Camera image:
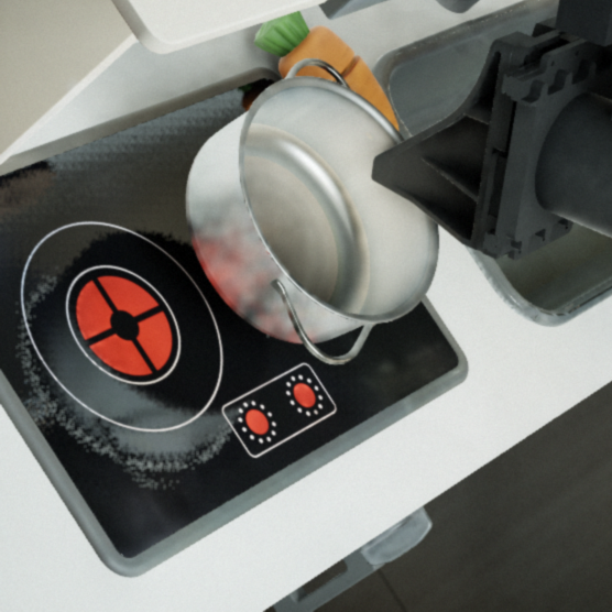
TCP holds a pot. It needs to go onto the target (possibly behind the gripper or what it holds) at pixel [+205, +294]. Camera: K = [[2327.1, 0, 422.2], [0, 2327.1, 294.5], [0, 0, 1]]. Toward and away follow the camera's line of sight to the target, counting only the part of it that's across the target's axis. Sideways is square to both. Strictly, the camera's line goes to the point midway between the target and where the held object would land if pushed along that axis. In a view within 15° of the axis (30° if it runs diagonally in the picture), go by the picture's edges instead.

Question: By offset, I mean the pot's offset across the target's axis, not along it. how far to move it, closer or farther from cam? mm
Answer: closer, 18.1 mm
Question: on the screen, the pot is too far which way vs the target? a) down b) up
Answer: b
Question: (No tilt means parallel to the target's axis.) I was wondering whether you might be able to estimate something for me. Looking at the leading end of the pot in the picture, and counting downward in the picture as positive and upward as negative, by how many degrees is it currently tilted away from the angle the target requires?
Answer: -7.8°
